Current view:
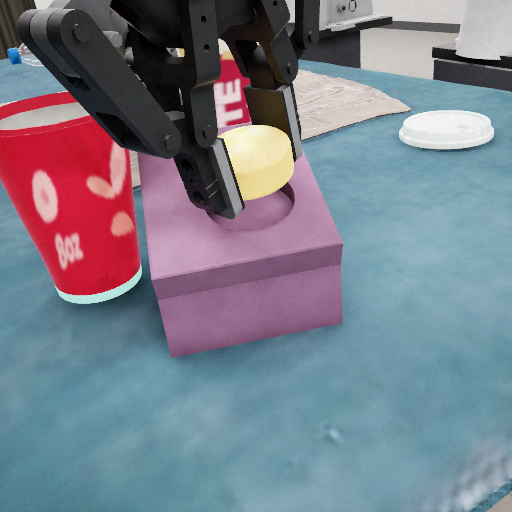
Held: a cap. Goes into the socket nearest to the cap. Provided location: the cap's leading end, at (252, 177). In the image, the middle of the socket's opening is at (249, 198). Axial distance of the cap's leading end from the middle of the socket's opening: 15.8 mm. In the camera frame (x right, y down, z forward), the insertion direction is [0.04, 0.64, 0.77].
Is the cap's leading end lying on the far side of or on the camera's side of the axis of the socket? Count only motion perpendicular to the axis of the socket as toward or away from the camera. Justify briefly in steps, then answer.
Leading end at (252, 177), socket at (249, 198)
Gap along the axis ≈ 15.8 mm
Pushed straight in, it lands at (254, 201)
Its miss has a component of 3.3 px towards the camera
Scale that way ≈ 1.44 px/mm
Offset = 3.3 / 1.44 = 2.3 mm
=> camera's side
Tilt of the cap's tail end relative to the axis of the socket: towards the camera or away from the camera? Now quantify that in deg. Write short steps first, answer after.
If it were straight, the cap would be seen about 48° from end-on
It's seen about 56° from end-on
Its tail end leans 56 - 48 = 8° away from the camera, so its leading end points towards the camera
=> away, 8°
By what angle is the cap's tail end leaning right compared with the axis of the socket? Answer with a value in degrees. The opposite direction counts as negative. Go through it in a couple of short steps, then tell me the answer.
Leading end at (252, 177)
10 mm back along its center line: (248, 158)
If it were straight, that would be at (251, 160)
The difference has a component of 2.8 px left
At about 2.23 px/mm, that's 2.8 / 2.23 = 1.3 mm
Its tail end leans asin(1.3 / 10) = 7° that way, so its leading end points right
=> -7
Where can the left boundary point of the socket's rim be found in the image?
(203, 201)
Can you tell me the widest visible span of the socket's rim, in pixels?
91 px
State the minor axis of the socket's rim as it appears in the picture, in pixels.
62 px
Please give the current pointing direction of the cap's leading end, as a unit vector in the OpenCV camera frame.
[0.17, 0.72, 0.67]
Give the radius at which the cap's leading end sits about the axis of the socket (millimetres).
3.2 mm
